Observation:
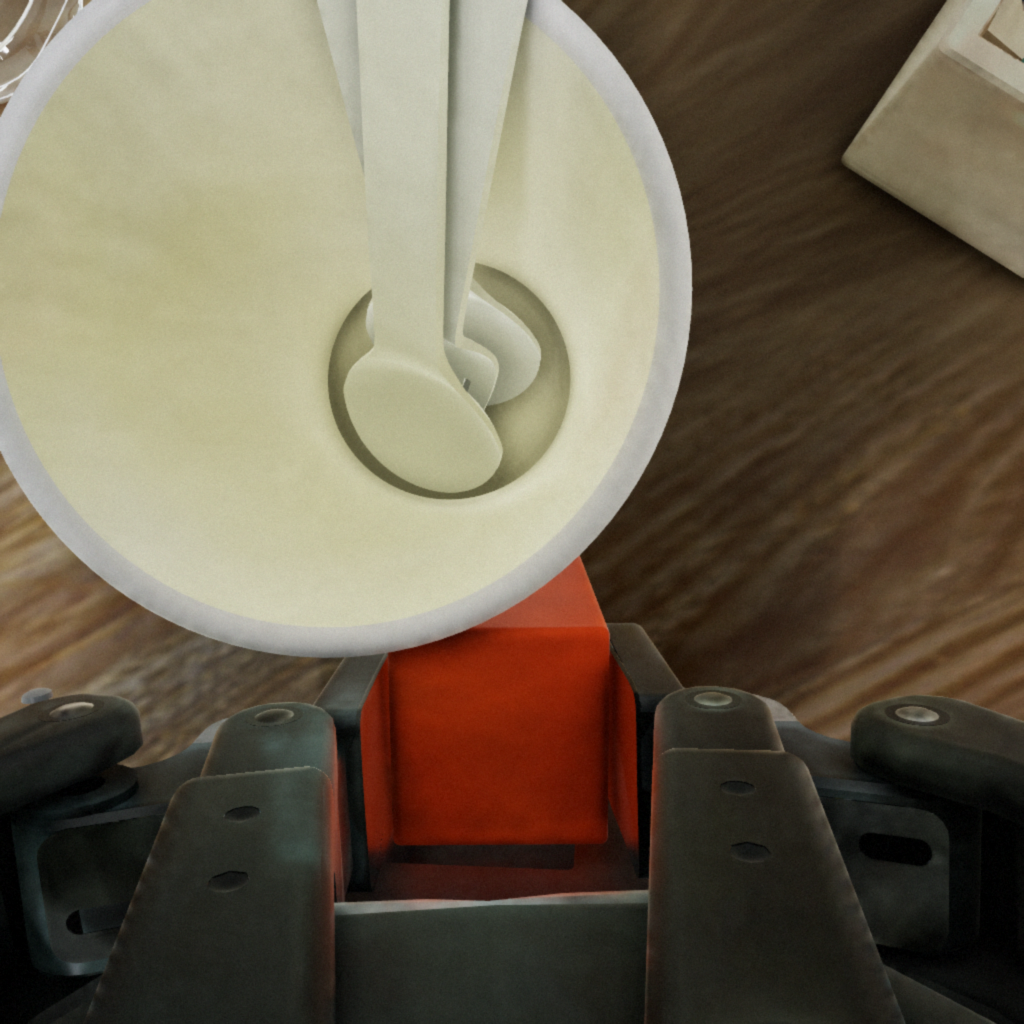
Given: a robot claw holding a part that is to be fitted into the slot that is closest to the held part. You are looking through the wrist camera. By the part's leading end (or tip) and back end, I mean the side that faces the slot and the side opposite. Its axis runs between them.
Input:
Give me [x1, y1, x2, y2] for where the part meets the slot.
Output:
[230, 410, 780, 960]
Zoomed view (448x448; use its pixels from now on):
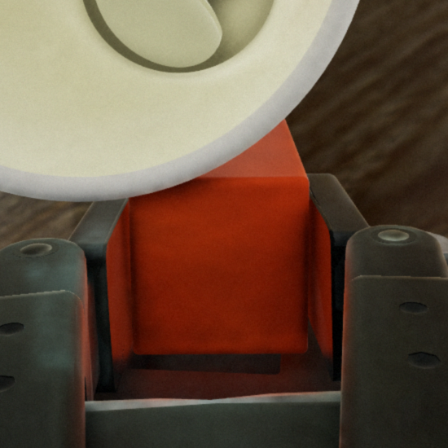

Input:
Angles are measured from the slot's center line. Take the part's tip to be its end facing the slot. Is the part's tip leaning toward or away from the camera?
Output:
It's leaning away from the camera.

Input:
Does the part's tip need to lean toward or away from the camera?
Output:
It needs to lean toward the camera.

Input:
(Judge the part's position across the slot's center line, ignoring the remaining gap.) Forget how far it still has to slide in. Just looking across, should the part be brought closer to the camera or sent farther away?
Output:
farther away

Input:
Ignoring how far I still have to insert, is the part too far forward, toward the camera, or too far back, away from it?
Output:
It's too far forward.

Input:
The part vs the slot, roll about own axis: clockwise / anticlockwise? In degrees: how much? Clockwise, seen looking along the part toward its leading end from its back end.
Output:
5.3 degrees anticlockwise

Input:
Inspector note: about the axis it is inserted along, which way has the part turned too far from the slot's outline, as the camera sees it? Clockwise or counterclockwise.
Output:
counterclockwise

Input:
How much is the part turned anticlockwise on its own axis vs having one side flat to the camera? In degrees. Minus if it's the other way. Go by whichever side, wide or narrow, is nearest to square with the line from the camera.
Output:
-0.8
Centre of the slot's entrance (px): (209, 304)
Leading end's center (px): (222, 281)
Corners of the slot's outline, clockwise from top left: (163, 257), (286, 260), (279, 374), (96, 367)
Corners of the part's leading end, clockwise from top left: (164, 231), (282, 230), (308, 355), (132, 357)
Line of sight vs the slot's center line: 69.6 degrees
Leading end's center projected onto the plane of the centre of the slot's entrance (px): (222, 307)
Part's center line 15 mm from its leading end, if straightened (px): (221, 207)
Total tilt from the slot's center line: 4.7 degrees
